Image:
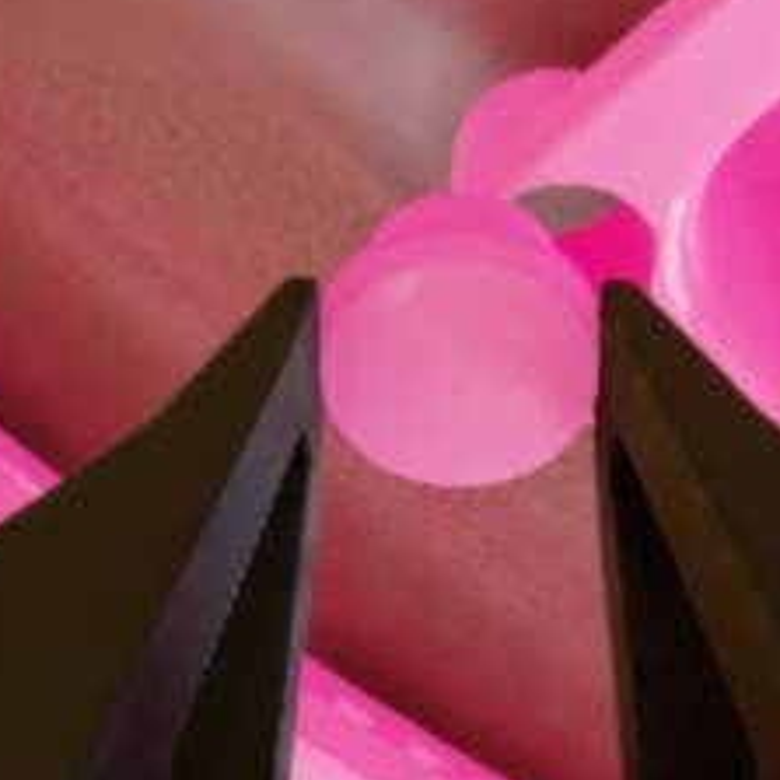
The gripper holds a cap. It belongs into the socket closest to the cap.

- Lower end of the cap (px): (461, 279)
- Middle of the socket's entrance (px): (563, 274)
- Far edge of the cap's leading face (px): (465, 360)
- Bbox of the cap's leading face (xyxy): [363, 190, 560, 360]
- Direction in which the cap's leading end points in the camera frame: [0.02, -0.36, 0.93]
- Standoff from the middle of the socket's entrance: 6.9 mm
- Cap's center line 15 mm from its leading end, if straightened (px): (458, 354)
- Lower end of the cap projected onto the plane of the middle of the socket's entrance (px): (463, 248)
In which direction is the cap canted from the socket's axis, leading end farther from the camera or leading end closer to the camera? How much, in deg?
1° farther
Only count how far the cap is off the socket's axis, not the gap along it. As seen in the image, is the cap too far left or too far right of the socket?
Too far left
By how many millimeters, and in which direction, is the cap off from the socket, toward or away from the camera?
3.9 mm toward the camera
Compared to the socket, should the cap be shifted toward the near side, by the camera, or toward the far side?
Toward the far side, 3.9 mm.
